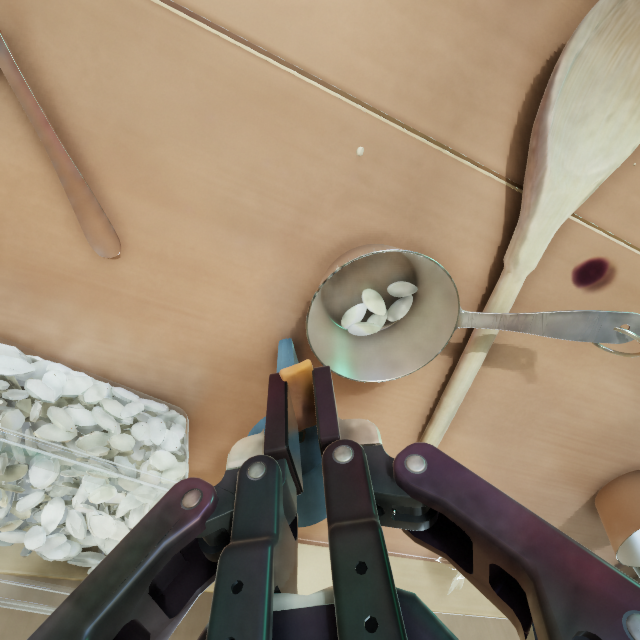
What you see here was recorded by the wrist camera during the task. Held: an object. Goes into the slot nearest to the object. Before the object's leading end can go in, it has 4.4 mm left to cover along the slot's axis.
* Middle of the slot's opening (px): (287, 440)
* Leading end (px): (308, 426)
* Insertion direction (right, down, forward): [0.20, 0.82, 0.53]
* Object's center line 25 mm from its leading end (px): (298, 376)
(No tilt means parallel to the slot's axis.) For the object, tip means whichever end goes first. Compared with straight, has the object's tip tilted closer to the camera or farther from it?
Closer to the camera.
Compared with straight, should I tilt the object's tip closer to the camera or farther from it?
Farther from the camera.
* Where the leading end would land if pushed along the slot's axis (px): (310, 433)
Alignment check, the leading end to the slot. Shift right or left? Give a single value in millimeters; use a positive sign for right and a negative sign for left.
-9.5
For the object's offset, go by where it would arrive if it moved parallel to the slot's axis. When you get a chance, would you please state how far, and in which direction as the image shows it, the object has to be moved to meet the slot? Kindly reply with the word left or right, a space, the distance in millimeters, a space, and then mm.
left 9.5 mm
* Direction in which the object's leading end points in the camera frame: [0.13, 0.87, 0.48]
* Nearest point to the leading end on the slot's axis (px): (284, 432)
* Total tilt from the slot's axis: 6°
